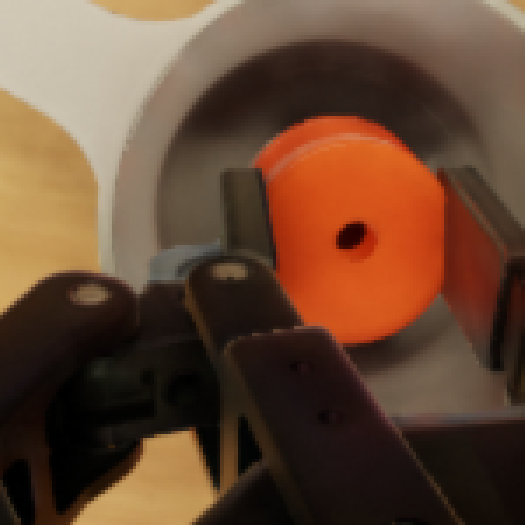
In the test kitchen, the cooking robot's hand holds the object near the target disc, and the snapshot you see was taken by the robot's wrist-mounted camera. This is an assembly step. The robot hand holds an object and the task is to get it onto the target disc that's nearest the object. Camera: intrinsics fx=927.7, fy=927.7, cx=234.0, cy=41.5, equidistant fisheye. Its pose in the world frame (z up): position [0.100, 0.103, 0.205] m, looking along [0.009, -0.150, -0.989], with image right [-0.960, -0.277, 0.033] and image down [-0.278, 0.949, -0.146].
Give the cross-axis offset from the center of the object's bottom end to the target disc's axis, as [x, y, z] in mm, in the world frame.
[1.1, -3.9, 0.0]
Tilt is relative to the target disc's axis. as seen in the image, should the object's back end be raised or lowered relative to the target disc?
it should be raised.
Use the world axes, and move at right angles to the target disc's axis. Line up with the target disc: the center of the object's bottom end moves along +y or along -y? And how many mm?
-y, 3.9 mm
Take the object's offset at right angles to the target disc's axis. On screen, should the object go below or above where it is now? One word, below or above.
above
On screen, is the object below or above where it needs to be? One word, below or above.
below
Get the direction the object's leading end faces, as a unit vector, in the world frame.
[0.06, -0.14, -0.99]
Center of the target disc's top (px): (338, 209)
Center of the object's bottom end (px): (345, 233)
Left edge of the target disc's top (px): (241, 210)
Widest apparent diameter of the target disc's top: 191 px
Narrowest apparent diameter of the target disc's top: 186 px
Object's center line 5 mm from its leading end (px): (350, 238)
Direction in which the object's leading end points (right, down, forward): [-0.05, -0.01, 1.00]
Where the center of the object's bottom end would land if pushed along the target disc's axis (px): (338, 230)
